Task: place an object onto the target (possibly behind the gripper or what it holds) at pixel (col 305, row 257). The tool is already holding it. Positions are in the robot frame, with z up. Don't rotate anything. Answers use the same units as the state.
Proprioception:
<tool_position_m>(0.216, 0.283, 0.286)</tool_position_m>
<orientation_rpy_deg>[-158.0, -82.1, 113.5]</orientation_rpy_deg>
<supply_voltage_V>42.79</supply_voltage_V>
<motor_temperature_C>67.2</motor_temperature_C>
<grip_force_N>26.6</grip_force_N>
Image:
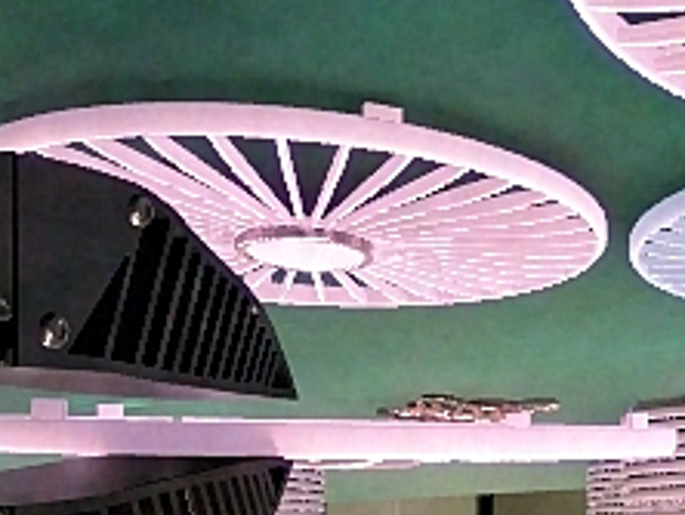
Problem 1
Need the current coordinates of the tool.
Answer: (0.216, 0.283, 0.286)
